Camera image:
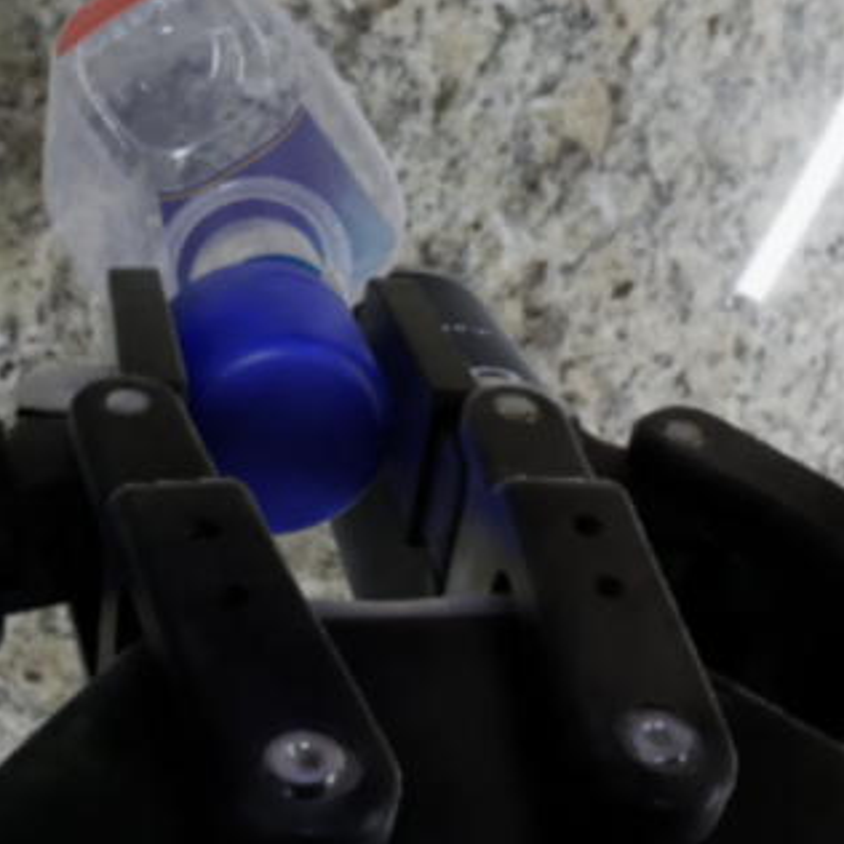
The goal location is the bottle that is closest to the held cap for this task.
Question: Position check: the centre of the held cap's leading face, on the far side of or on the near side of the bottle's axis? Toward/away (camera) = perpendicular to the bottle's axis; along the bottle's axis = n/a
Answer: Near side

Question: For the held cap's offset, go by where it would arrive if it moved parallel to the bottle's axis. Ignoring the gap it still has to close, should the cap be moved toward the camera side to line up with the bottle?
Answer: No

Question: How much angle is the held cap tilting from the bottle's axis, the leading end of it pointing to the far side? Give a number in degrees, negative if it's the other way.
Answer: -2.3

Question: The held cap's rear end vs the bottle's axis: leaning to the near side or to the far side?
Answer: Far side

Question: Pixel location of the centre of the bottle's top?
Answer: [270, 320]

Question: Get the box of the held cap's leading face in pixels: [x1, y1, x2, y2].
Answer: [144, 259, 358, 451]

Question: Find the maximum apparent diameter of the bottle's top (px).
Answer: 168

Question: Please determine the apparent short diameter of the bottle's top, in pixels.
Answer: 149

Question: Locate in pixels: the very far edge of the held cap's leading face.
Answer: [281, 444]

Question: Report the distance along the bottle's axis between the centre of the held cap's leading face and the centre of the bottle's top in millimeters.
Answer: 13.3 mm

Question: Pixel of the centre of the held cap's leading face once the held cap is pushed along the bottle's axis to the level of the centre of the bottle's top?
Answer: [240, 319]

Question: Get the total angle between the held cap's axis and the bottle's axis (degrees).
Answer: 2.4
